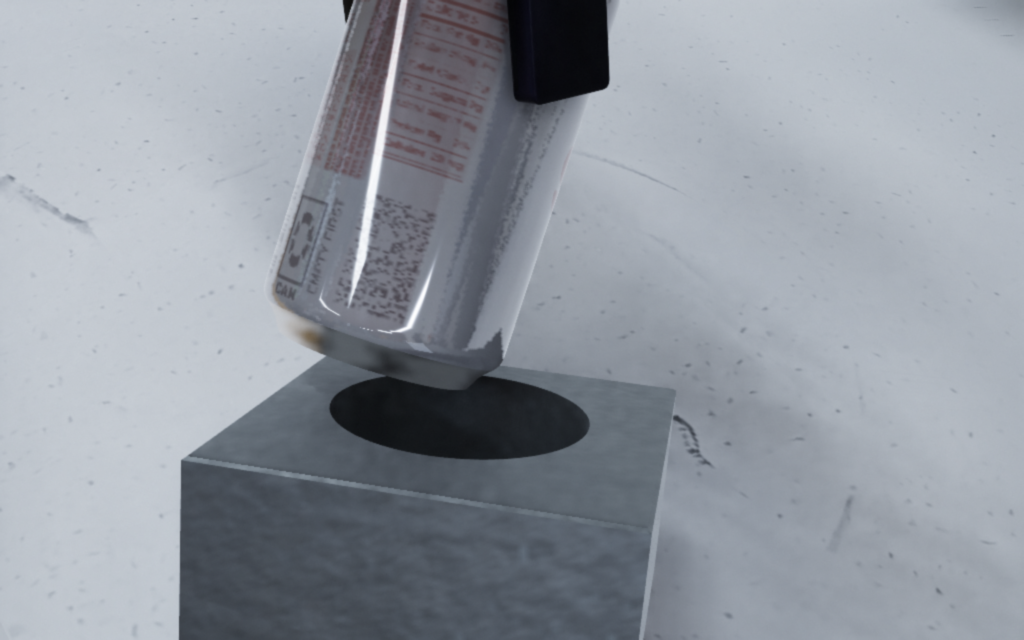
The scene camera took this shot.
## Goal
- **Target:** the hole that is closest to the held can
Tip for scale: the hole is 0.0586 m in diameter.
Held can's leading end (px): (373, 359)
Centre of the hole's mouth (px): (460, 411)
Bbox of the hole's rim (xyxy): [329, 372, 589, 459]
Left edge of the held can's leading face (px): (275, 328)
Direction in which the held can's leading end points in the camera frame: [-0.31, 0.95, 0.05]
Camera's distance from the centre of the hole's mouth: 25.1 cm
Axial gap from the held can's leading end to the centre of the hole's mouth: 8 mm
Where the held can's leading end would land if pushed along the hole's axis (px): (371, 389)
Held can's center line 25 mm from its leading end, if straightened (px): (379, 253)
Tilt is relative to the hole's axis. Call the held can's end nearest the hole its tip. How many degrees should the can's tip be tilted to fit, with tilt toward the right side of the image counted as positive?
14°
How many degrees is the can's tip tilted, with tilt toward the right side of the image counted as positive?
-14°
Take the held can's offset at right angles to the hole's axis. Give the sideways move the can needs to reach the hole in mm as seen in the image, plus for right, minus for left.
+21 mm
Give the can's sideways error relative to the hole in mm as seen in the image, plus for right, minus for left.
-21 mm
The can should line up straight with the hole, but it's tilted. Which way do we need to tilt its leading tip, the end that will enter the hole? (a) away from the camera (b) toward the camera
a
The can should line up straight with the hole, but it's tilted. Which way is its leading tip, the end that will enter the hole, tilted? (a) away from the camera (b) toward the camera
b
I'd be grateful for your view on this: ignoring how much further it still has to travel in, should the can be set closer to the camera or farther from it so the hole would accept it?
closer
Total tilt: 17°
